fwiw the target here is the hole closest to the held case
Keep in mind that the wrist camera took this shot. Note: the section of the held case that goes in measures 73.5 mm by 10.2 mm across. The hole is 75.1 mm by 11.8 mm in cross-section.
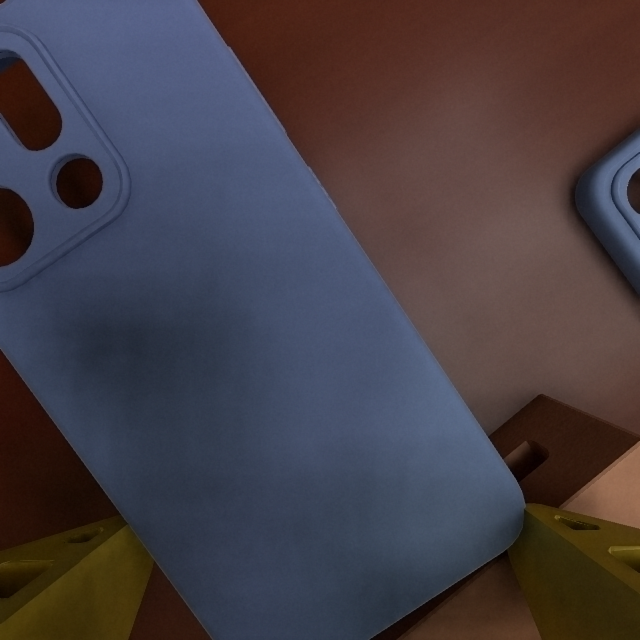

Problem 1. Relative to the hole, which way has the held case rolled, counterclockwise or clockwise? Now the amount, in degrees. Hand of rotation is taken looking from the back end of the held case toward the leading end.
1° clockwise
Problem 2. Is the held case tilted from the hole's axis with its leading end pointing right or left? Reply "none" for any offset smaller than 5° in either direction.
left
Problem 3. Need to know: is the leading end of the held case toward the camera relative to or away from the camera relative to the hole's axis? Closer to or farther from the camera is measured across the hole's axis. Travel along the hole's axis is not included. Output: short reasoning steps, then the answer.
Leading end at (399, 604), hole at (441, 526)
Gap along the axis ≈ 10.7 mm
Pushed straight in, it lands at (429, 638)
Its miss has a component of 63.3 px toward the camera
Scale that way ≈ 2.93 px/mm
Offset = 63.3 / 2.93 = 21.6 mm
Answer: toward
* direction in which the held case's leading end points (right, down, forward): [0.56, 0.83, 0.05]
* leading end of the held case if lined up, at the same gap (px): (419, 500)
